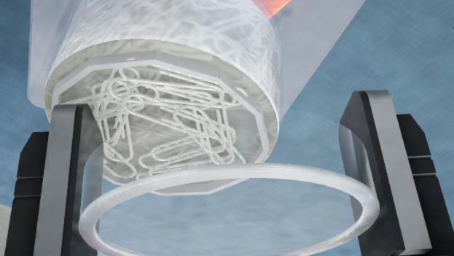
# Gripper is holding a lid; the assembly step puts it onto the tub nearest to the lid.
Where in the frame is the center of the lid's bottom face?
(226, 179)
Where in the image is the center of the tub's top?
(159, 139)
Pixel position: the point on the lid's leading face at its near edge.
(253, 105)
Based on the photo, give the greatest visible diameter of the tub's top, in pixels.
222 px
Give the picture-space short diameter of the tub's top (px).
130 px
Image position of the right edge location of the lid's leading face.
(357, 179)
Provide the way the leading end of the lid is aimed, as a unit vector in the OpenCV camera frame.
[-0.06, -0.86, 0.50]
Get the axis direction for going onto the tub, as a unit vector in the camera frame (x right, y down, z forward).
[0.09, -0.78, 0.63]
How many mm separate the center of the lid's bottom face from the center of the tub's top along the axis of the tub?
13.2 mm
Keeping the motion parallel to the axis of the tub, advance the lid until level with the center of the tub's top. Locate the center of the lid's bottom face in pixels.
(230, 132)
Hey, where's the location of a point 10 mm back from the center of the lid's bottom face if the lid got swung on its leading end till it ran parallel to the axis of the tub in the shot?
(222, 220)
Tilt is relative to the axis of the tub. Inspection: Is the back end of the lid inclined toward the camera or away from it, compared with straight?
The back end is inclined 8° away from the camera.
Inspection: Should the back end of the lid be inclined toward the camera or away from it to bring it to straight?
The back end should be inclined 8° toward the camera.
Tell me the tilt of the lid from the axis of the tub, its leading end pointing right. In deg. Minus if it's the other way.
-9
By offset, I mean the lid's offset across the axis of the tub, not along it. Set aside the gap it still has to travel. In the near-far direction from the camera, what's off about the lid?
It's too near the camera.
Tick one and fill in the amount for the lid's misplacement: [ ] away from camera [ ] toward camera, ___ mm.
Toward camera, 7.0 mm
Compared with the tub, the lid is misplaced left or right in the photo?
Right
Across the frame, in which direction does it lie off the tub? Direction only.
right
